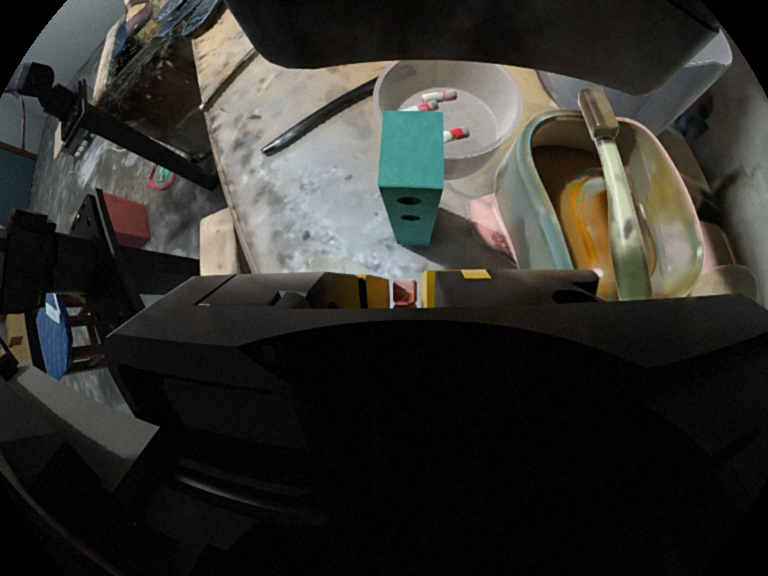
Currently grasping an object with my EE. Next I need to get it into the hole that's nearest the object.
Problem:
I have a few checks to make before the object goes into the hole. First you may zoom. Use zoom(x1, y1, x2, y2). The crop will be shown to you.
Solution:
zoom(340, 150, 540, 350)
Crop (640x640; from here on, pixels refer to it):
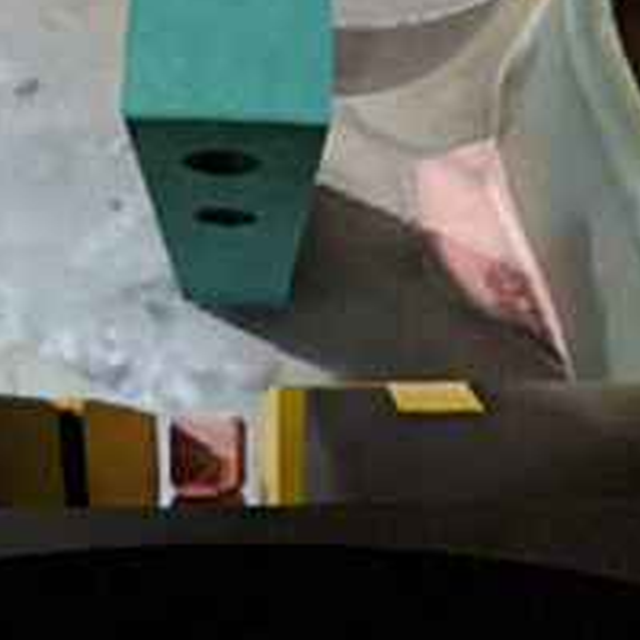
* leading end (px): [207, 415]
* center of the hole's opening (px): [221, 163]
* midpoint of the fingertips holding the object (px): [209, 459]
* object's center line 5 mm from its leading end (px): [208, 462]
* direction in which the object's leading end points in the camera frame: [-0.02, -1.00, -0.08]
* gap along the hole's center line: 28.5 mm
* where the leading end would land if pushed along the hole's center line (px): [220, 157]
